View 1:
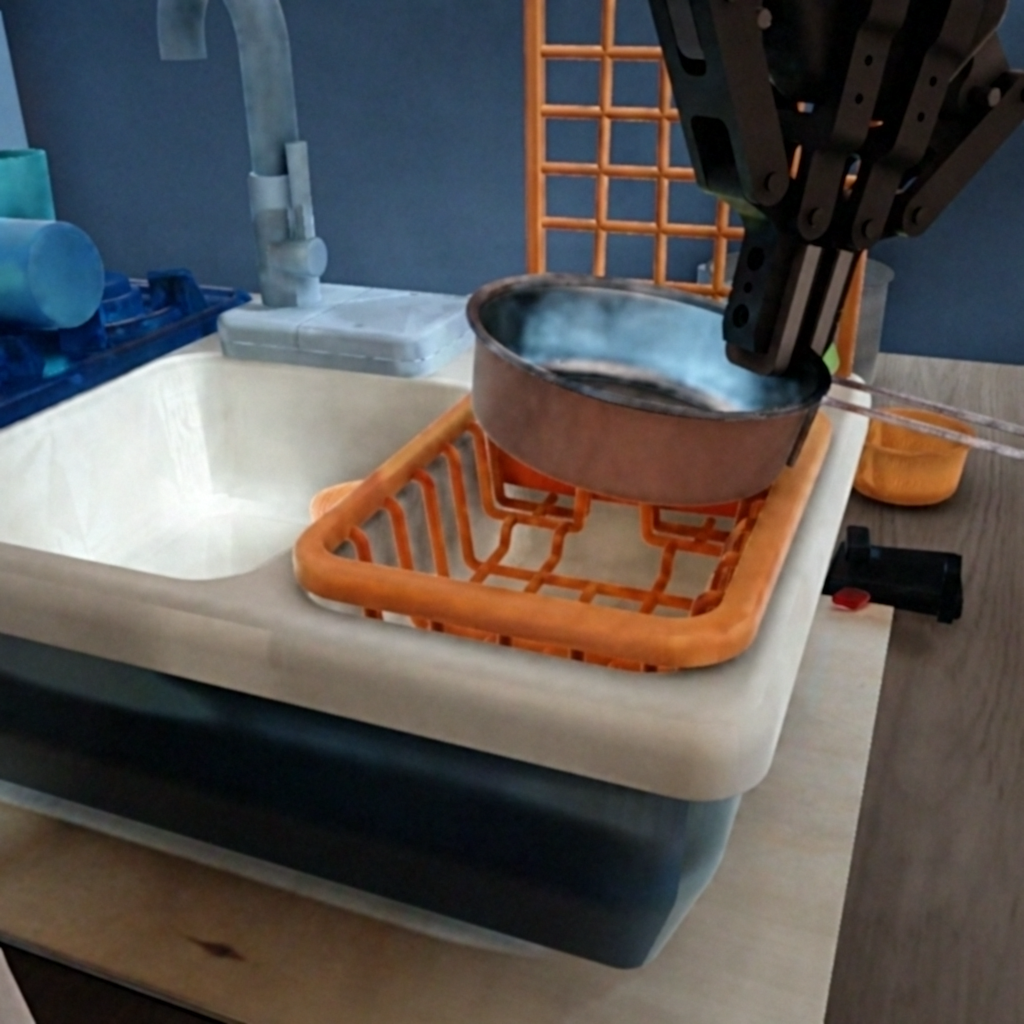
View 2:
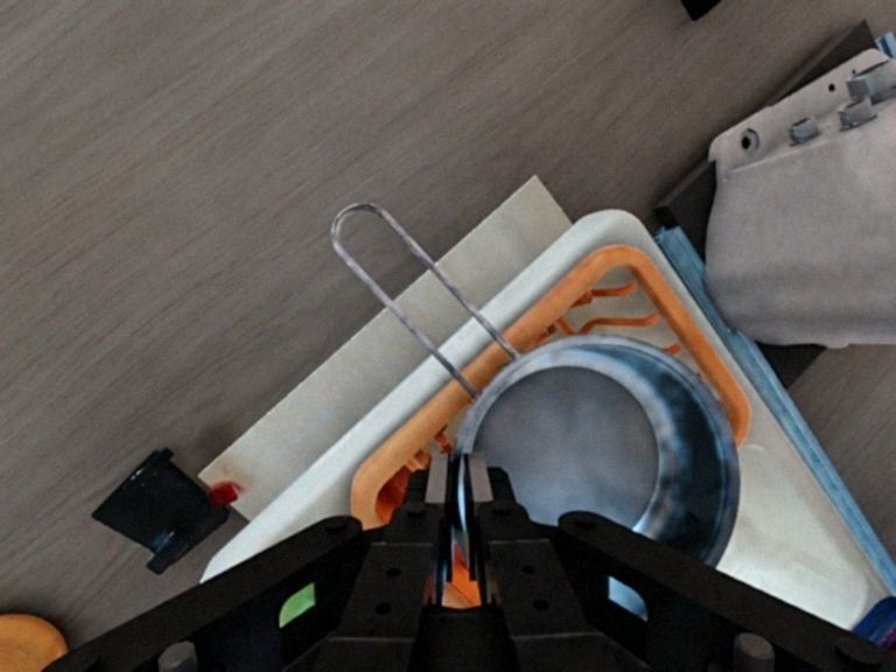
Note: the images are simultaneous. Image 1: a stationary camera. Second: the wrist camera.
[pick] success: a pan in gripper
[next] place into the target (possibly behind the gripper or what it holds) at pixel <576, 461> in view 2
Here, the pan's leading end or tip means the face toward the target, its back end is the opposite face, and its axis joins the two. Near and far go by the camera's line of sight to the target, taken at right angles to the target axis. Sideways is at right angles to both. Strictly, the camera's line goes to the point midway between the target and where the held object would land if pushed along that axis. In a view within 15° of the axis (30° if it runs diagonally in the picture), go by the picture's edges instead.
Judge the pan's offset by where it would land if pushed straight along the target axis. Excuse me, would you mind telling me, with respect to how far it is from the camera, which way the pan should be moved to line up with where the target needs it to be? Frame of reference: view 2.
Farther from the camera
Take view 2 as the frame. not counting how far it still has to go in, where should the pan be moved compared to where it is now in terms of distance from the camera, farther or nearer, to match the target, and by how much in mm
farther, 10.4 mm
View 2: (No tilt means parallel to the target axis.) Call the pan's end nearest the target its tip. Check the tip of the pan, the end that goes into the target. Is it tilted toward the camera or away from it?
Away from it
